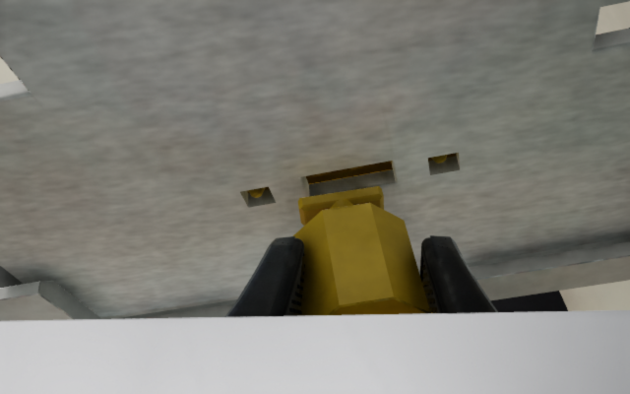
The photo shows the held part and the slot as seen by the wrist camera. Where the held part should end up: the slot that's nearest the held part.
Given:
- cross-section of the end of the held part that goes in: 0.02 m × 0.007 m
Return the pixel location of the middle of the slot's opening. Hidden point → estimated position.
[349, 181]
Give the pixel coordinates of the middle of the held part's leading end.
[339, 199]
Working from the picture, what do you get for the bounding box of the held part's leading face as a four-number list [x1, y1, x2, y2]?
[296, 182, 381, 215]
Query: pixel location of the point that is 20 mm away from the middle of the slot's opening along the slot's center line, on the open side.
[357, 252]
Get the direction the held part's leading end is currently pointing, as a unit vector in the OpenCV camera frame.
[-0.12, -0.72, 0.69]
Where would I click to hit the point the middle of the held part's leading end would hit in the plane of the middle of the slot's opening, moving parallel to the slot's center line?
[338, 182]
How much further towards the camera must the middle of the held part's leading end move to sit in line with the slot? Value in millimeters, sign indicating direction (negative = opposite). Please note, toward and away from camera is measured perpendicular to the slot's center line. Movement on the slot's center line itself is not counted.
0.1
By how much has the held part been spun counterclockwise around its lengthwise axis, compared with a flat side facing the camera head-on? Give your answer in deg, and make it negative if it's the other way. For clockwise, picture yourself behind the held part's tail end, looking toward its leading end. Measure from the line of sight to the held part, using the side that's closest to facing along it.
-5
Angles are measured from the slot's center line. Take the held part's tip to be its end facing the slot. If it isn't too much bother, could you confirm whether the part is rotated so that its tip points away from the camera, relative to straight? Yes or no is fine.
Yes
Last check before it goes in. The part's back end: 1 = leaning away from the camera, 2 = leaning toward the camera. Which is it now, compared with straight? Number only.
2
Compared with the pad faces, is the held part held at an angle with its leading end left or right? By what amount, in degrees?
Left, 9°
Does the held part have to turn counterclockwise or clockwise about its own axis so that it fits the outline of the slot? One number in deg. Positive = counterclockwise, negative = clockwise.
8
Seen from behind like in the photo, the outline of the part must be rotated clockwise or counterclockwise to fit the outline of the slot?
counterclockwise
